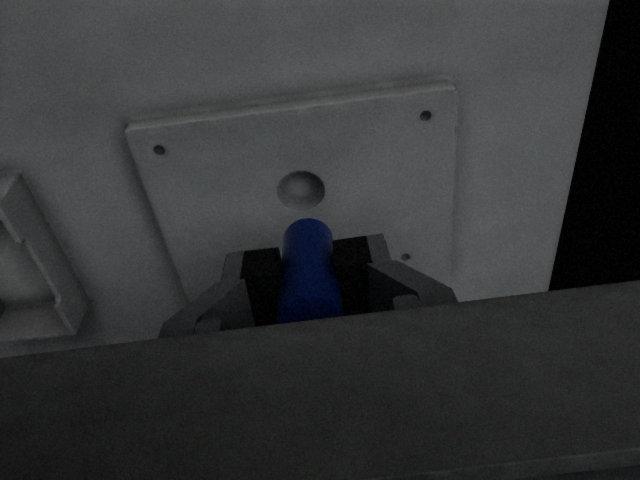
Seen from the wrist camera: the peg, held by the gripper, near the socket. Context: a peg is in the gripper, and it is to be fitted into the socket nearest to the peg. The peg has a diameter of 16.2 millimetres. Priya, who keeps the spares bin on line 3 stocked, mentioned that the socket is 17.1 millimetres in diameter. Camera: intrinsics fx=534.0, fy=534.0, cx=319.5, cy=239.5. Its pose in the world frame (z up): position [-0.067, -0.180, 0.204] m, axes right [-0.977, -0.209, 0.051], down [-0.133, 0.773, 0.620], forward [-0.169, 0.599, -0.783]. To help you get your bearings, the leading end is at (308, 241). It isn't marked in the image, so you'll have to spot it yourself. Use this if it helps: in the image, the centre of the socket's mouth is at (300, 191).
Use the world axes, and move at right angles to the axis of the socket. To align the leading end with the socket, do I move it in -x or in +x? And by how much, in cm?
0.17 cm +x
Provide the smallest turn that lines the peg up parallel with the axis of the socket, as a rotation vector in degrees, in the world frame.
[-14, -4, 0]
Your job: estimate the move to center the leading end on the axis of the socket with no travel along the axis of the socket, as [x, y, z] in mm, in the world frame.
[1.7, 0.1, 0.0]
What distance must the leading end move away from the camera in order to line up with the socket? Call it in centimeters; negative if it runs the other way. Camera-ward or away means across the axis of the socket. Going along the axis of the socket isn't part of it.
-0.03
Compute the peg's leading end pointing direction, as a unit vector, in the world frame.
[-0.07, 0.24, -0.97]
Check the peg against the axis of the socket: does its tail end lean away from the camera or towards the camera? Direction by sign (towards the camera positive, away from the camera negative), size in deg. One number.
14.6
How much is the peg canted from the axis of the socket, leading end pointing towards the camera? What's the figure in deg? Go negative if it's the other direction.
-14.6
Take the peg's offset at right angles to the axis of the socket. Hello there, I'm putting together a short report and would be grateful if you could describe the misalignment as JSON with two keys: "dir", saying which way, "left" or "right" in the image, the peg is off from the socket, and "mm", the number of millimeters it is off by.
{"dir": "right", "mm": 1.7}
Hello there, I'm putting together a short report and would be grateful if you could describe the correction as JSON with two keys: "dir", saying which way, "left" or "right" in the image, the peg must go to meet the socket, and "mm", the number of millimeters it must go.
{"dir": "left", "mm": 1.7}
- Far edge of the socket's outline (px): (301, 211)
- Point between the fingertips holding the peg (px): (308, 261)
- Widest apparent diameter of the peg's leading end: 51 px
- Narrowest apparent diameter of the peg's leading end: 46 px
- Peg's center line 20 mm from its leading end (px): (309, 269)
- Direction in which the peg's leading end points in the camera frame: [-0.03, -0.40, 0.91]
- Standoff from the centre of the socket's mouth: 2.85 cm
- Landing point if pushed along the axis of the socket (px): (305, 192)
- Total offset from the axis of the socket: 0.17 cm
